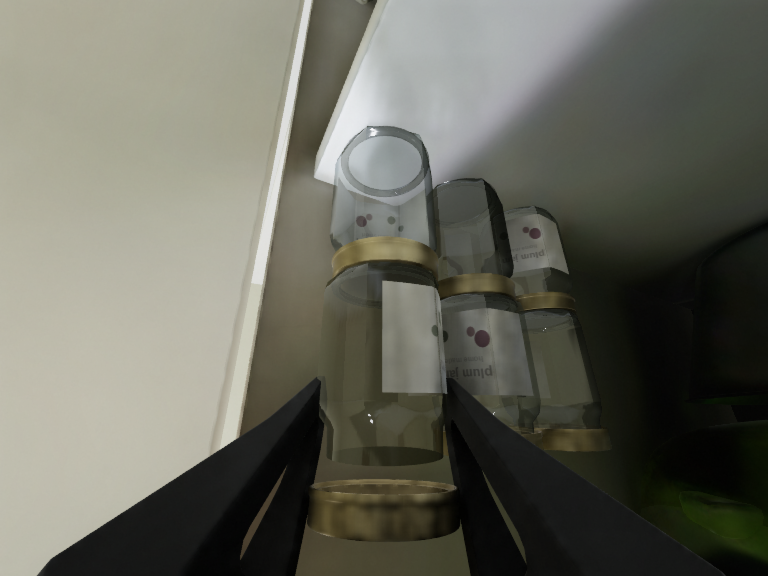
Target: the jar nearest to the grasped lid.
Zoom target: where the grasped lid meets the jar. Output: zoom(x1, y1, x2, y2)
zoom(250, 306, 520, 576)
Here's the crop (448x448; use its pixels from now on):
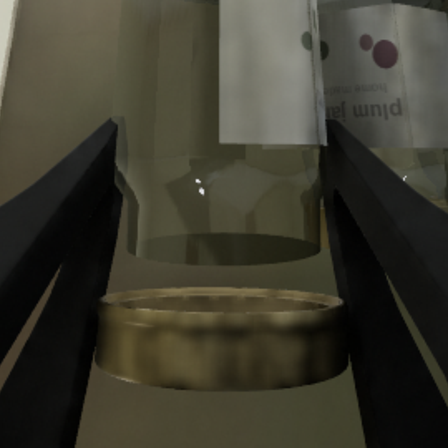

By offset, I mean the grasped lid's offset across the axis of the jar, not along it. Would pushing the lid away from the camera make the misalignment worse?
No

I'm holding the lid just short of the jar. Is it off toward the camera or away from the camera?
It's off toward the camera.

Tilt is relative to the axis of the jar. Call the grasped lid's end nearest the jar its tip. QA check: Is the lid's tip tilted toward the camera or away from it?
The tip is tilted 8° away from the camera.

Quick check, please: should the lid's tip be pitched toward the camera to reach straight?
Yes

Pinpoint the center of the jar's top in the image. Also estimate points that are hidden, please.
(223, 246)

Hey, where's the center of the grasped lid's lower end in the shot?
(222, 297)

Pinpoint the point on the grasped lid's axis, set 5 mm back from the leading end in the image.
(221, 329)

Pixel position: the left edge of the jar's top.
(127, 246)

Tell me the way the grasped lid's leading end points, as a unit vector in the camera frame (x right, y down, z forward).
[0.01, -0.87, 0.50]

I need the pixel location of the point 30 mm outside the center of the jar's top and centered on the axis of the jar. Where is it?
(223, 426)

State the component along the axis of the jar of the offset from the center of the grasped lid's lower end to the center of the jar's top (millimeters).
8

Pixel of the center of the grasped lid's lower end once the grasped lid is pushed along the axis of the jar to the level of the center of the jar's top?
(222, 251)
